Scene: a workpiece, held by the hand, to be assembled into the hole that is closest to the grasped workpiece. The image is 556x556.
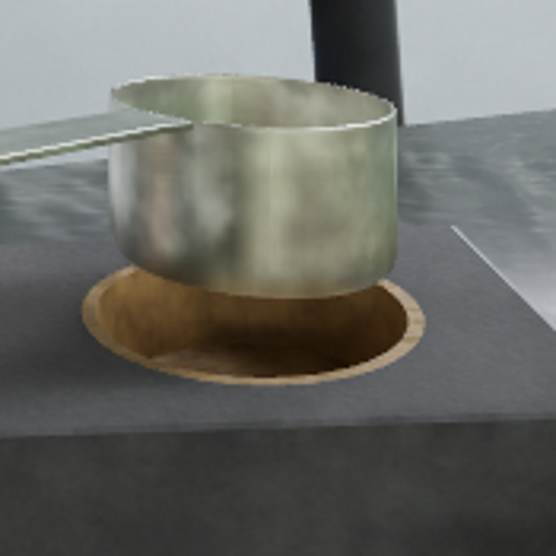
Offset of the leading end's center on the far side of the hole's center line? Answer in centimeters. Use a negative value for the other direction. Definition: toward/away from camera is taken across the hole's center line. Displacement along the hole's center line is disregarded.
0.05
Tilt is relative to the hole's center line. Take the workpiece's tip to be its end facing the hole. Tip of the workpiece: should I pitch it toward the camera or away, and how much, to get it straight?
Away, 4°
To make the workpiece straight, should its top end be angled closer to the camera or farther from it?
It should be angled closer to the camera.
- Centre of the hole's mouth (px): x=247, y=309
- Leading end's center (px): x=249, y=258
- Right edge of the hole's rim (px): x=407, y=313
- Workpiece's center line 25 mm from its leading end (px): x=249, y=91
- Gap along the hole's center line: 0.76 cm
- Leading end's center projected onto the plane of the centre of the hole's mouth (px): x=253, y=308
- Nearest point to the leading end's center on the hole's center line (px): x=244, y=259
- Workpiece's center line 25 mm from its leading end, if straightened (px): x=238, y=93
